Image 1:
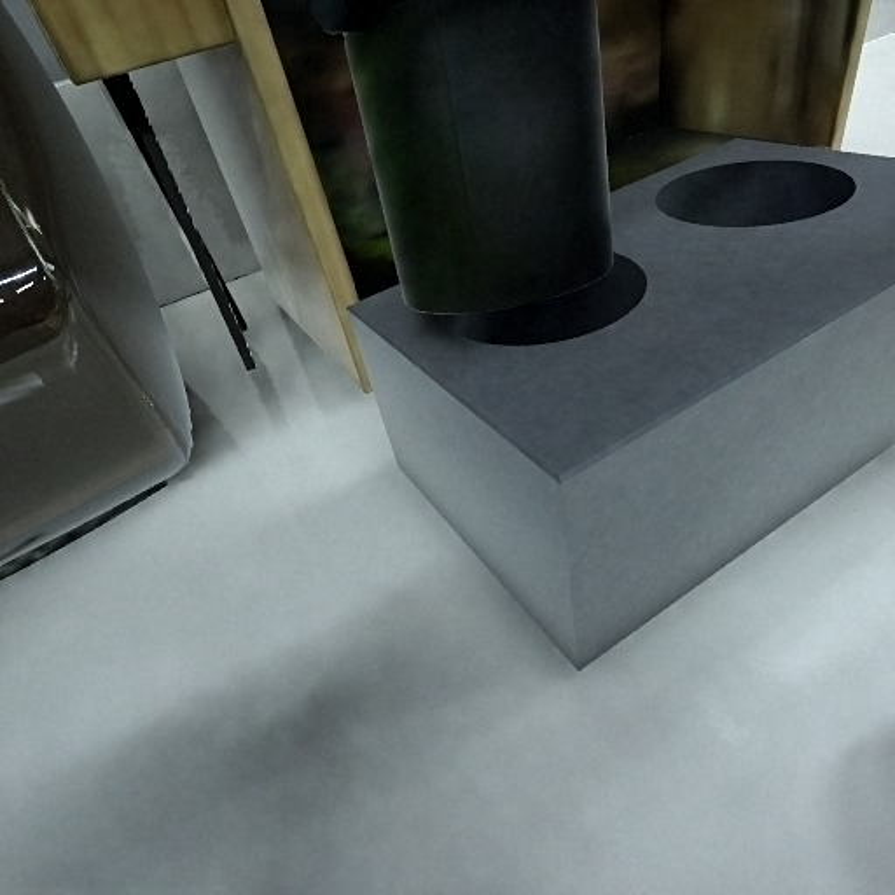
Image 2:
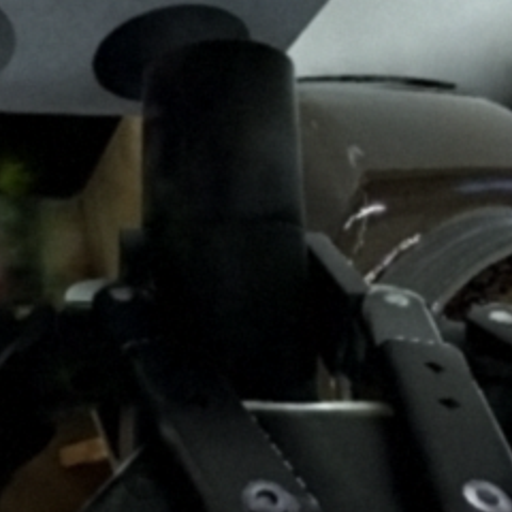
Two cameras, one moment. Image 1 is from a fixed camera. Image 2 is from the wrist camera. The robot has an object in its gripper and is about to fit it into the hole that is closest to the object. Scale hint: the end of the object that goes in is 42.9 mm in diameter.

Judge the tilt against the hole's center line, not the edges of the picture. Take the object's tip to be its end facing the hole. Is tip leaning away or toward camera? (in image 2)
toward

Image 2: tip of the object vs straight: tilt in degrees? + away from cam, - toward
-7°

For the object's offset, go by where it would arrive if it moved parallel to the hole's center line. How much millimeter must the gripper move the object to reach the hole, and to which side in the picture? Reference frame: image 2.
11.8 mm to the left

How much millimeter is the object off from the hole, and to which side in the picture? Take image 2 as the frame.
11.8 mm to the right

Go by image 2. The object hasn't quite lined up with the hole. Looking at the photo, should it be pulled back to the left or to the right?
It should be pulled back to the left.

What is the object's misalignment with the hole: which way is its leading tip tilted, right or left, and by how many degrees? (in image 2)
Right, 10 degrees

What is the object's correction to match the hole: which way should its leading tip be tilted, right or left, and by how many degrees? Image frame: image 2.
Left, 10 degrees

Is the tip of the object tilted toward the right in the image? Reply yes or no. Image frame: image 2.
yes
